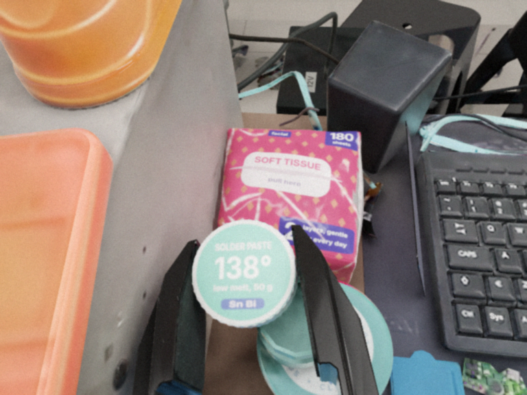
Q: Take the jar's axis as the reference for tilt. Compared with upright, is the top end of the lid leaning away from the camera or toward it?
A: toward
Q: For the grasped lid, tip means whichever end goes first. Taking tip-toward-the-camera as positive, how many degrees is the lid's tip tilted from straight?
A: -10 degrees
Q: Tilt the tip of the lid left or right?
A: Left
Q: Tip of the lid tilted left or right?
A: Right
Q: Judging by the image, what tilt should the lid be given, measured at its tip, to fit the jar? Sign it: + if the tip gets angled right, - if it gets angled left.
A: -5°
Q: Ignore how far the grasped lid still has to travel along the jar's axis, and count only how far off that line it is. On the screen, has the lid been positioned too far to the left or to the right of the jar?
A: It has been positioned too far to the left.
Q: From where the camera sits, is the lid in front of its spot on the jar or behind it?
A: behind
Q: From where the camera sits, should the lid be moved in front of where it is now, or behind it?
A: in front
